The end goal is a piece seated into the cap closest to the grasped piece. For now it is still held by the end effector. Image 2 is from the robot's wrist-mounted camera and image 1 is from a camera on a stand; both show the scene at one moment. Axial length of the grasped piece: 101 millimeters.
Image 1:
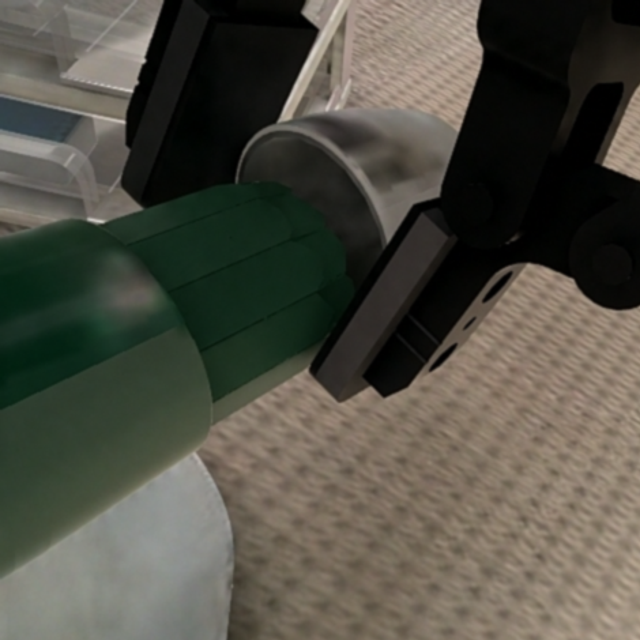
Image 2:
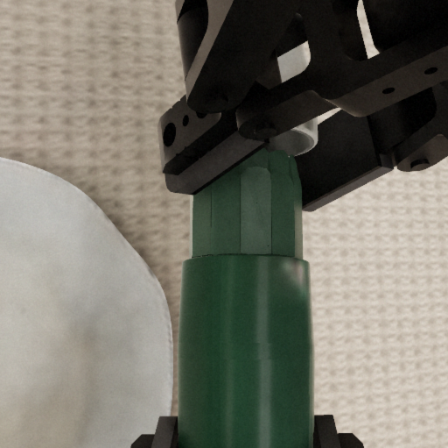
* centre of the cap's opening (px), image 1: (310, 237)
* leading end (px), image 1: (292, 264)
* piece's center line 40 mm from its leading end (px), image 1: (66, 369)
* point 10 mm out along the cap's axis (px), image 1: (264, 257)
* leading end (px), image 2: (245, 159)
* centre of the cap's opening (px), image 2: (251, 144)
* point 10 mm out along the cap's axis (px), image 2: (251, 176)
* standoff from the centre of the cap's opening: 3 mm
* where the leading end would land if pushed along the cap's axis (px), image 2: (245, 147)
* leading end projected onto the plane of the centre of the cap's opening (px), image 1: (307, 257)

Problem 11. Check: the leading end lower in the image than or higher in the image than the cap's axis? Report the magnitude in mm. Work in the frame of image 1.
lower, 3 mm

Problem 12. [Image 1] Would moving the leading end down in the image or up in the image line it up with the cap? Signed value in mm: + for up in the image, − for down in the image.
3

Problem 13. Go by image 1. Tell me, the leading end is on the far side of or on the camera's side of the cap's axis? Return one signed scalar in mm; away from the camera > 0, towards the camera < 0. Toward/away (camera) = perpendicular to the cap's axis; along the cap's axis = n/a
3

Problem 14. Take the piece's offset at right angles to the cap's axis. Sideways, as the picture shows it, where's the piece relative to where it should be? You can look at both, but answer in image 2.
Too far left

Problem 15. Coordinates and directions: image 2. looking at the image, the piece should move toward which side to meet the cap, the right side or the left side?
the right side
